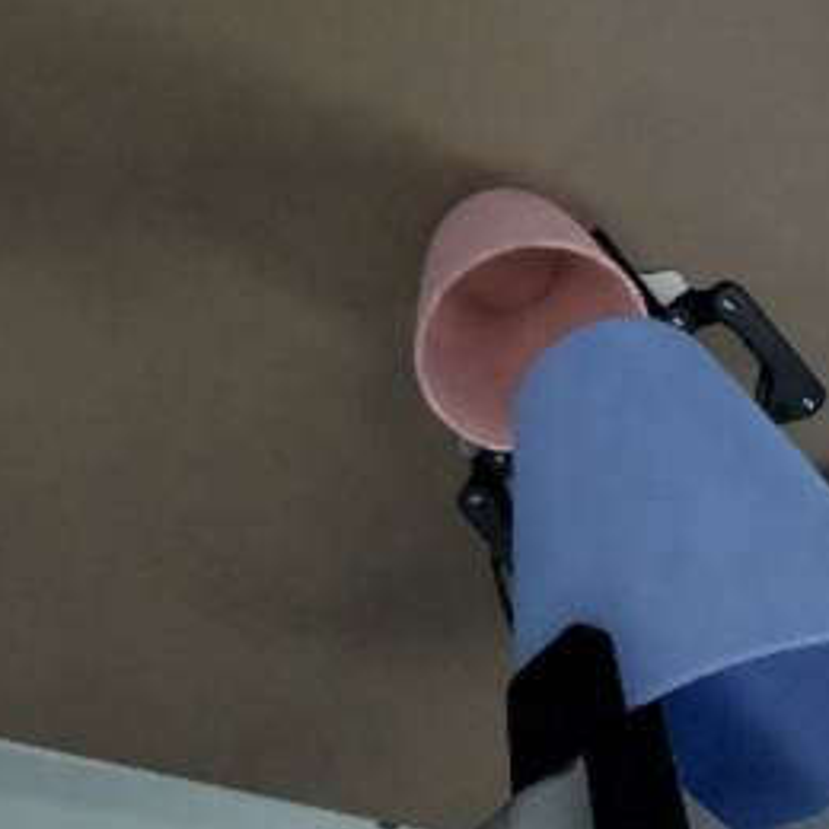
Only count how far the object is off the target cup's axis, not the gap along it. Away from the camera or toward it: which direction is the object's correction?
Away from the camera.

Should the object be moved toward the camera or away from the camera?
away from the camera

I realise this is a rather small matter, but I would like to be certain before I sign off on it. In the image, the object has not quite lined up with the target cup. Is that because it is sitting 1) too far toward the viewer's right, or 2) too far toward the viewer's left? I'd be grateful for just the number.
1

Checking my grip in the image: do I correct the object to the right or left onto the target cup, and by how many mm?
Left, 17 mm

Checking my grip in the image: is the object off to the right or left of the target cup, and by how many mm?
Right, 17 mm

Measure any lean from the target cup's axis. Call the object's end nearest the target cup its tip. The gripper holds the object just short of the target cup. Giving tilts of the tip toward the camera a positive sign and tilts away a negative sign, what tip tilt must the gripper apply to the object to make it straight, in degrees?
-9°

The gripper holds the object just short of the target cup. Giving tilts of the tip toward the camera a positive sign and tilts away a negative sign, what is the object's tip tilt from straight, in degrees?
+9°

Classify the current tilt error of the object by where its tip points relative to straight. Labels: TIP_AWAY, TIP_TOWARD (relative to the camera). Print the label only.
TIP_TOWARD
